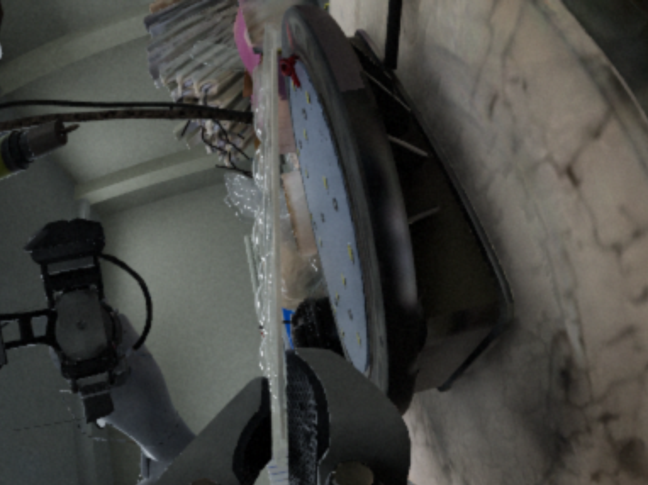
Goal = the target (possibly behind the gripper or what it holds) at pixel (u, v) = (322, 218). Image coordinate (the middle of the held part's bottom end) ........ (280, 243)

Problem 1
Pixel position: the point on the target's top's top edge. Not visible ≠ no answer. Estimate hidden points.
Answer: (287, 72)

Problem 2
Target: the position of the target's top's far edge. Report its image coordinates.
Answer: (310, 222)

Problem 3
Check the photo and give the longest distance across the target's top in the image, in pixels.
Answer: 318 px

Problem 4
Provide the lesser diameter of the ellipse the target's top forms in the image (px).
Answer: 38 px

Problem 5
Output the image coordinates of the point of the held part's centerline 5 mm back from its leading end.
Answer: (269, 243)

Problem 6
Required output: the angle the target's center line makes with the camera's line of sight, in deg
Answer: 84°

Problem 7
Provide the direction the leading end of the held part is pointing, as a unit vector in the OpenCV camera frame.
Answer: [1.00, -0.02, 0.02]

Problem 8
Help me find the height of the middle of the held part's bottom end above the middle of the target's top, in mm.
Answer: 23 mm

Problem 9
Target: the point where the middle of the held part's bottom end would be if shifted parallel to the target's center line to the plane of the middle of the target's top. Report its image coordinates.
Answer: (327, 233)

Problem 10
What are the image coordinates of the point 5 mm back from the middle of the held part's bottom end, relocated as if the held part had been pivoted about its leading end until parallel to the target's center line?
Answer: (269, 245)

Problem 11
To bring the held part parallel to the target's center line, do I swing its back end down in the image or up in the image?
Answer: Down

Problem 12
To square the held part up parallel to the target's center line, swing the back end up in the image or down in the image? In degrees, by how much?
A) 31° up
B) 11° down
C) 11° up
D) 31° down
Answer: B

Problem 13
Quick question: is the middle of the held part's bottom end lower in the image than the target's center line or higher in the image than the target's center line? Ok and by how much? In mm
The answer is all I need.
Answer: Lower, 8 mm
